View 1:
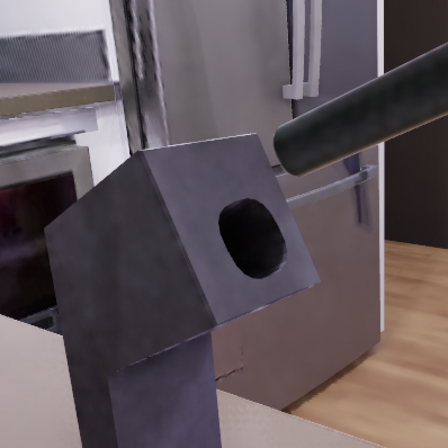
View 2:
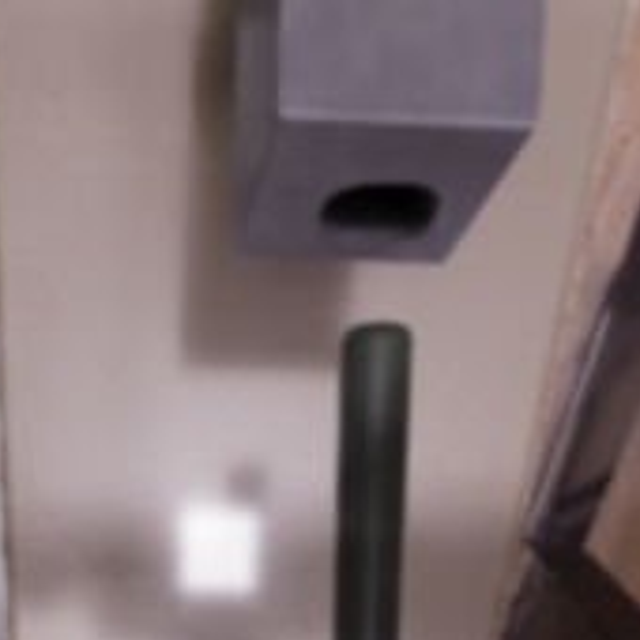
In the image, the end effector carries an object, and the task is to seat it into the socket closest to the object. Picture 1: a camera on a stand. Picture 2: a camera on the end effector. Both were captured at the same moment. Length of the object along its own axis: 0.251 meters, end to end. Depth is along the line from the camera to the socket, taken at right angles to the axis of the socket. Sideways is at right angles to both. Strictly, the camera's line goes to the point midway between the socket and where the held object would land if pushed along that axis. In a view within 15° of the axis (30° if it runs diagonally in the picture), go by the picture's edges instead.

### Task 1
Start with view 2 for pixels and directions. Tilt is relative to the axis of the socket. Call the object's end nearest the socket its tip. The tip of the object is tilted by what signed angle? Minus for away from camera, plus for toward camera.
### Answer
+7°
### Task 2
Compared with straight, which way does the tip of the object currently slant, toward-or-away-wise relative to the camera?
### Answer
Toward the camera
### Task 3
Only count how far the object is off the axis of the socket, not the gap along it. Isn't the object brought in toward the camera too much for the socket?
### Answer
Yes
